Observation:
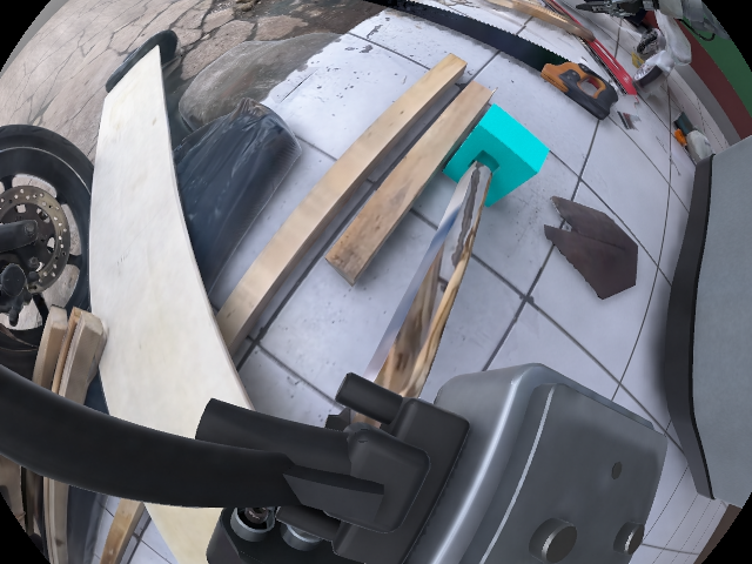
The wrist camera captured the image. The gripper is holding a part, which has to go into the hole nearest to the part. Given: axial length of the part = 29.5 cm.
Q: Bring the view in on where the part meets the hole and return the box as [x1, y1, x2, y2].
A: [390, 110, 590, 310]
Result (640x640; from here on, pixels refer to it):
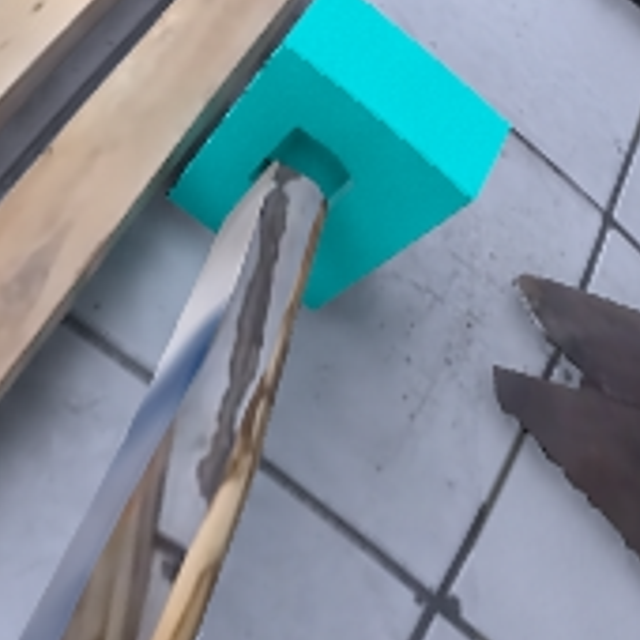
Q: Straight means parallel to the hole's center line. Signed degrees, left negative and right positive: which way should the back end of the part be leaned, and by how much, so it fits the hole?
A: -9°
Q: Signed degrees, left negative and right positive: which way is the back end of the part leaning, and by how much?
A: +9°
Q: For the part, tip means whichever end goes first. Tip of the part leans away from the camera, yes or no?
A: Yes
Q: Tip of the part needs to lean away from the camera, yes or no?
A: No
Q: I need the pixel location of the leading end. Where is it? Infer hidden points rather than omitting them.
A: (278, 210)
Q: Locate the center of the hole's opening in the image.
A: (301, 178)
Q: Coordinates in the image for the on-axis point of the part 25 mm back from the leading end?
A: (257, 269)
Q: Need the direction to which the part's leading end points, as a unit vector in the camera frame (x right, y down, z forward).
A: [0.42, -0.83, 0.35]
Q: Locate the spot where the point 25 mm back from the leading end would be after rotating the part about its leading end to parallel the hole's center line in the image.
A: (238, 271)
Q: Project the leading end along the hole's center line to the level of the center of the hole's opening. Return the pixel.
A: (300, 177)
